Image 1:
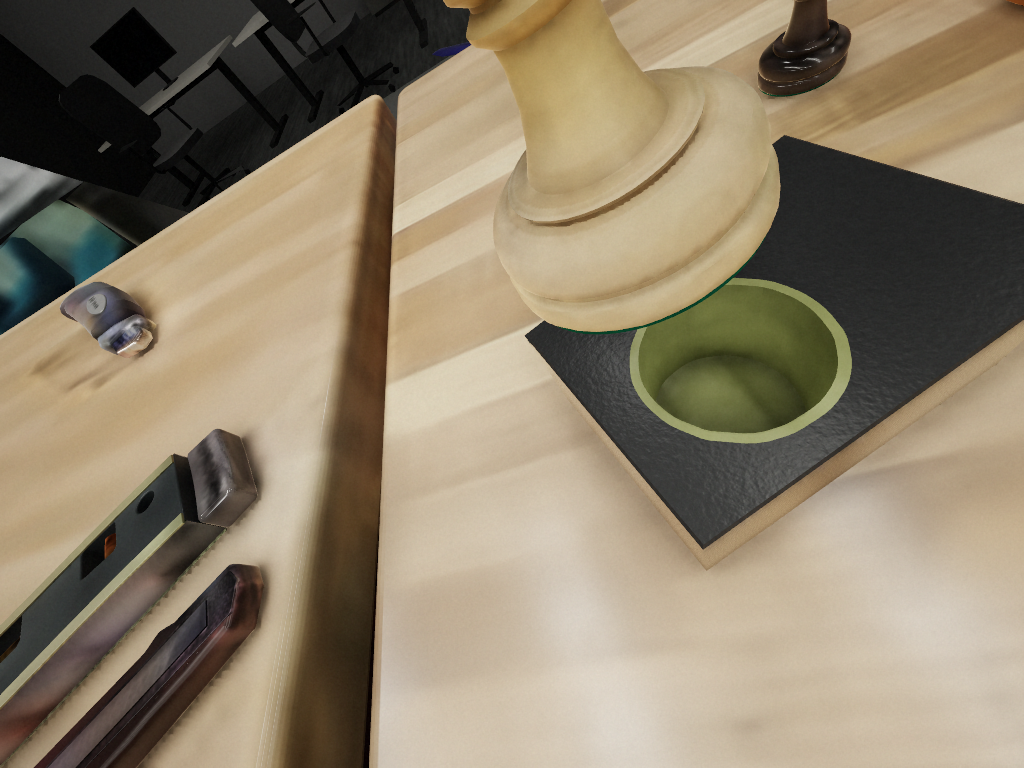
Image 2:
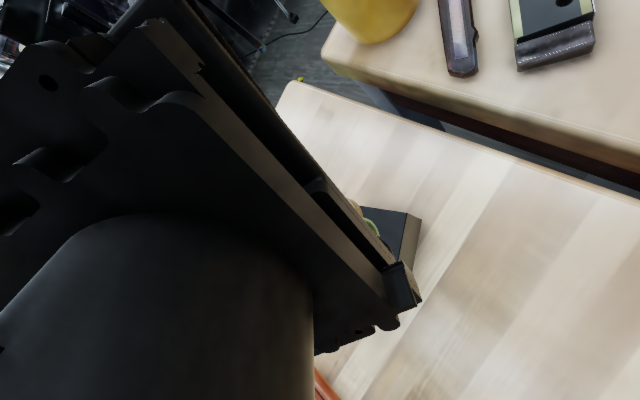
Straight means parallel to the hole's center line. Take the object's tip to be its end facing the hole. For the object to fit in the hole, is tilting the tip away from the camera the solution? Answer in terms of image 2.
No
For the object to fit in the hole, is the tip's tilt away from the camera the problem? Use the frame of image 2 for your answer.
Yes
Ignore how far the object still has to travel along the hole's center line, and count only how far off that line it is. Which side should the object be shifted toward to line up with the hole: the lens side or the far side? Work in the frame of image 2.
the far side
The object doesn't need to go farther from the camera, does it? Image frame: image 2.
Yes, it does.
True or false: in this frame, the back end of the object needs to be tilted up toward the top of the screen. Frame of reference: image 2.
False
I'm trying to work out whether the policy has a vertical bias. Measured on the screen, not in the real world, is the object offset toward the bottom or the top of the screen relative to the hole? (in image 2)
Top
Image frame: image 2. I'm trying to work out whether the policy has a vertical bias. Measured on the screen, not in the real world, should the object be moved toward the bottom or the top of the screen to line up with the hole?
Bottom
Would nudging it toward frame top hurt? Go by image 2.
Yes
